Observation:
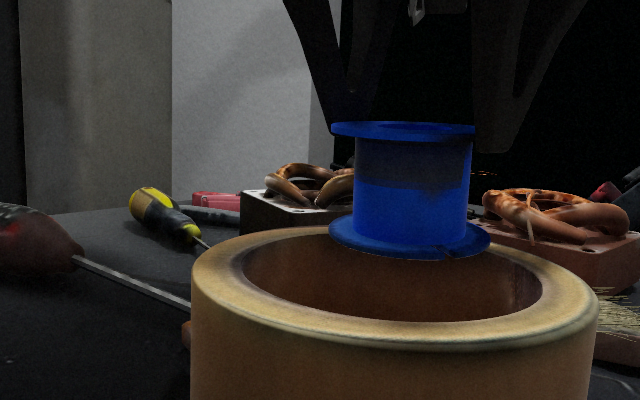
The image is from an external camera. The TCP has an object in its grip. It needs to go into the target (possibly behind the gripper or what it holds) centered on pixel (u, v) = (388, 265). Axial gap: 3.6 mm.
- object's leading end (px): (407, 234)
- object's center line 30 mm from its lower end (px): (413, 140)
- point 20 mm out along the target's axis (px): (393, 194)
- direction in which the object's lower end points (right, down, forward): [-0.03, 0.98, 0.21]
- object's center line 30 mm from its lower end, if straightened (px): (415, 139)
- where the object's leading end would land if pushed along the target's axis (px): (406, 246)

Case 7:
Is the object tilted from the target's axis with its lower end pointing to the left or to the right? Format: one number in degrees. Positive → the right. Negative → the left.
1

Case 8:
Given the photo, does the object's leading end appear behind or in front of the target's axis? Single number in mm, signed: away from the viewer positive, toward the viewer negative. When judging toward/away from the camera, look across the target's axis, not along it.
24

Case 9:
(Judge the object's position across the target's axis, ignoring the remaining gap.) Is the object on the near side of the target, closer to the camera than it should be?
No

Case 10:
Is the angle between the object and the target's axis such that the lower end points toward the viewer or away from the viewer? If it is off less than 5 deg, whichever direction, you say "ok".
ok

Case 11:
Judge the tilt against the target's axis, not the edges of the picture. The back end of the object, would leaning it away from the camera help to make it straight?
Yes

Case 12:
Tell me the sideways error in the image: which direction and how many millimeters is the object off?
Right, 5 mm
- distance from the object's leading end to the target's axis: 25 mm
